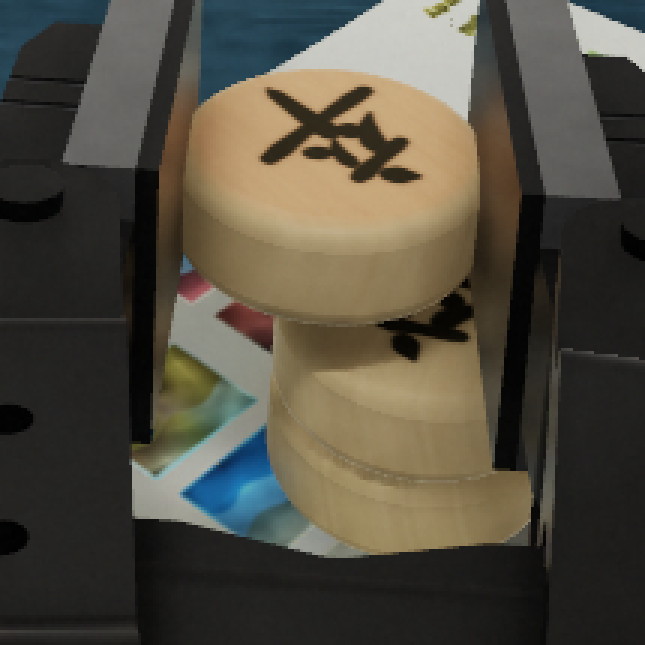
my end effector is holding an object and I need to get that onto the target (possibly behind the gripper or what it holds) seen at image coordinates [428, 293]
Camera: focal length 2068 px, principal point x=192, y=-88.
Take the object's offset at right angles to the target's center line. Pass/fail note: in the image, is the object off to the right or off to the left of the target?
Off to the left

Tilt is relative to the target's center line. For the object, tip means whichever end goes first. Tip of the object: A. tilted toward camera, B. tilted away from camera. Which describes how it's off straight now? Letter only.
A

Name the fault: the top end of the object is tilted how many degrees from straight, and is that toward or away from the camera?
5 degrees away from the camera
